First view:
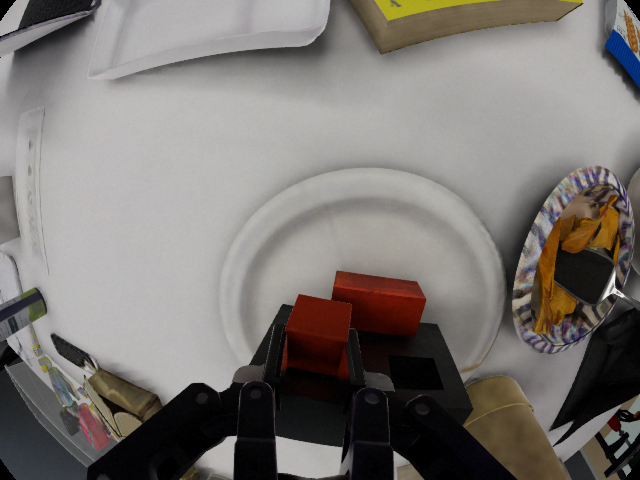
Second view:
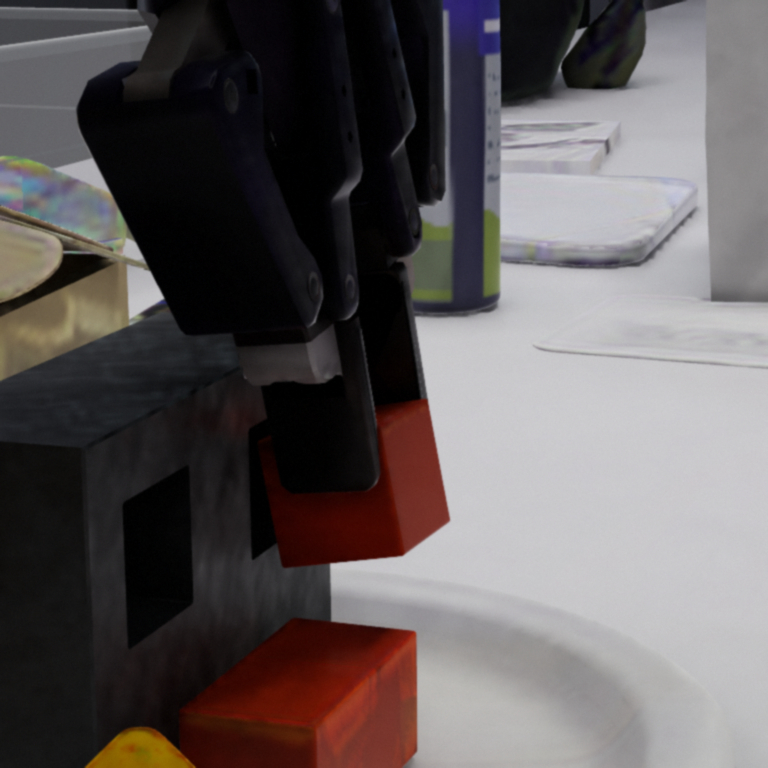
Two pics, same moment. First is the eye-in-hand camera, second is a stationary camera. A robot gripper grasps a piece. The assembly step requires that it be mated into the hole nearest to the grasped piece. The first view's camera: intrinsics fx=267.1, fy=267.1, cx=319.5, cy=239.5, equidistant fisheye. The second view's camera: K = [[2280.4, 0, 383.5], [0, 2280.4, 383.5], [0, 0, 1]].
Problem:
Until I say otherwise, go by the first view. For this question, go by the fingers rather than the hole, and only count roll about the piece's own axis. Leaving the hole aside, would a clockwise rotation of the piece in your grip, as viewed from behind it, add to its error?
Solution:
Yes

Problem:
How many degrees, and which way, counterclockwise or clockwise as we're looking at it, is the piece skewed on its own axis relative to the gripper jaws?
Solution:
9 degrees clockwise

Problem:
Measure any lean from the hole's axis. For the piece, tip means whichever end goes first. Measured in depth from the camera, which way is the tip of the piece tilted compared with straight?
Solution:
Away from the camera

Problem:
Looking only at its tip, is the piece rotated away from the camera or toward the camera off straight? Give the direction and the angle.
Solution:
Away from the camera, 11°

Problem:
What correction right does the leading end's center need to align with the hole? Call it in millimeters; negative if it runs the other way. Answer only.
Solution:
-1.8

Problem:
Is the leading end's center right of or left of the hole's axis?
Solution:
right

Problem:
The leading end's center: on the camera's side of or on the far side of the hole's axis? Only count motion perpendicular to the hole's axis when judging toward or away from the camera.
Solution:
far side

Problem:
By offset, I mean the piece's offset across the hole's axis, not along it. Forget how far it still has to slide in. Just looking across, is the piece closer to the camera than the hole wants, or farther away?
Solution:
farther away
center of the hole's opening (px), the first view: [311, 360]
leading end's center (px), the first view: [315, 352]
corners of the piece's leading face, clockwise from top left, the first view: [295, 329], [343, 339], [338, 377], [283, 365]
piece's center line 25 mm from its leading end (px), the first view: [320, 320]
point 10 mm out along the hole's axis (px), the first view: [312, 346]
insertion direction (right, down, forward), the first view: [-0.10, 0.96, 0.27]
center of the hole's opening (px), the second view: [276, 478]
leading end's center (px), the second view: [295, 489]
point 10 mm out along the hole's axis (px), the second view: [319, 481]
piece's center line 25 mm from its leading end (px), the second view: [401, 477]
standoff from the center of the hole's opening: 5.1 mm
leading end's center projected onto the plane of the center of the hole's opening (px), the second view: [274, 487]
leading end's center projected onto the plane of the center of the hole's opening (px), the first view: [314, 359]

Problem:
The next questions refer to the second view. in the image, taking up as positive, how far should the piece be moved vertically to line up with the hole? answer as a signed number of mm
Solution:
+2.1 mm

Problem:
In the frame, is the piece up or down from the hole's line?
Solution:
It's down from the line in the frame.
